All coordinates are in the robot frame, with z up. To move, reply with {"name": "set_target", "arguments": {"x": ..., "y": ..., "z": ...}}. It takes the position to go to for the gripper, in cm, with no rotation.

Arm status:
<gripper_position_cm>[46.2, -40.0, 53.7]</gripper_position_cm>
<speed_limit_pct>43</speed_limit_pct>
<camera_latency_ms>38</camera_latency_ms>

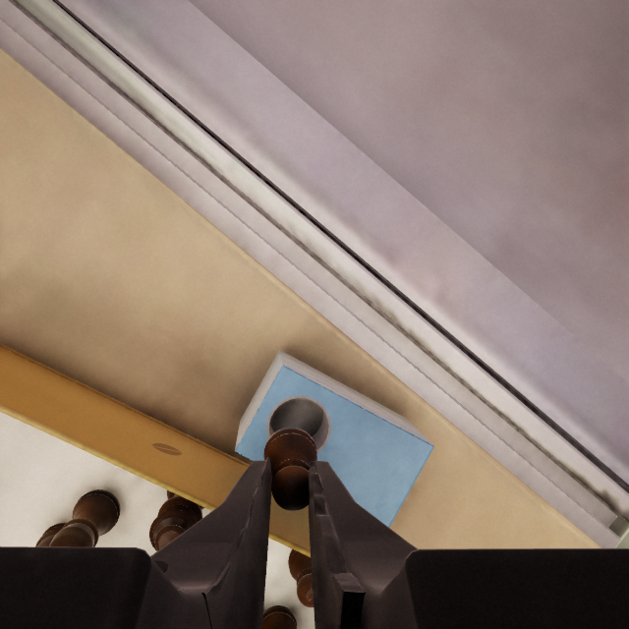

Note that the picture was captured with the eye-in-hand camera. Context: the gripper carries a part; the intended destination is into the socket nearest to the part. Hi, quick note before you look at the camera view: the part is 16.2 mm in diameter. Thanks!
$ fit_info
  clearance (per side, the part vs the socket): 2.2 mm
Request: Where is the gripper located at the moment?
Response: [46.2, -40.0, 53.7]
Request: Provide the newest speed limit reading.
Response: 43%
